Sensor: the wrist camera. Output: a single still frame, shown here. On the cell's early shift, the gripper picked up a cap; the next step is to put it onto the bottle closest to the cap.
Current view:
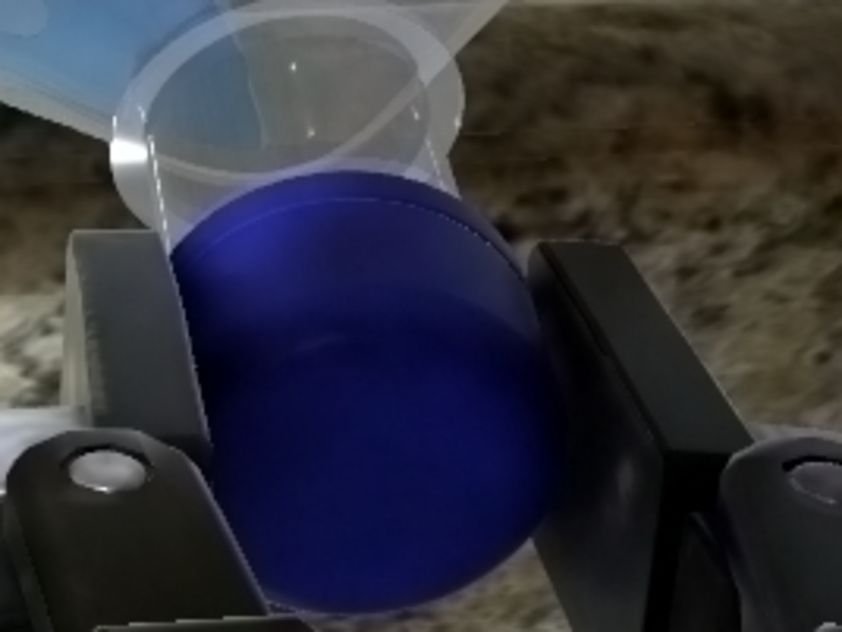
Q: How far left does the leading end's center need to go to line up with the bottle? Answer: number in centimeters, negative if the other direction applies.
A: 0.0
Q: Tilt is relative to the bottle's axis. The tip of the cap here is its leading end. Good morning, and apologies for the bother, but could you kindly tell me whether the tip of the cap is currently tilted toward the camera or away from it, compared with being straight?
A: Away
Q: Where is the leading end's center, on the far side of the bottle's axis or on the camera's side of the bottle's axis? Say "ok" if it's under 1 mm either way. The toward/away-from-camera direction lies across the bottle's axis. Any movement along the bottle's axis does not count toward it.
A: ok
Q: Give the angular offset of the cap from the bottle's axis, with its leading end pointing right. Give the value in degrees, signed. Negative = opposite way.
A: +1
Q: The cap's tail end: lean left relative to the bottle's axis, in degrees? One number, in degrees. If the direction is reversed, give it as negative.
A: +1
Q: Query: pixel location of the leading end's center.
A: (332, 331)
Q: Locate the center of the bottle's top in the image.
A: (316, 261)
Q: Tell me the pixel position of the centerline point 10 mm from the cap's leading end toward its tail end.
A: (350, 408)
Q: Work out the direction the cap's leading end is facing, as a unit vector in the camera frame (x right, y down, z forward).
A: [0.02, -0.50, 0.86]
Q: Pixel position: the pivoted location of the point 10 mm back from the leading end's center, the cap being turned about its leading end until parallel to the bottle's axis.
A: (359, 434)
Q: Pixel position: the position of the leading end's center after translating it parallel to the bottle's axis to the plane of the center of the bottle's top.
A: (314, 261)
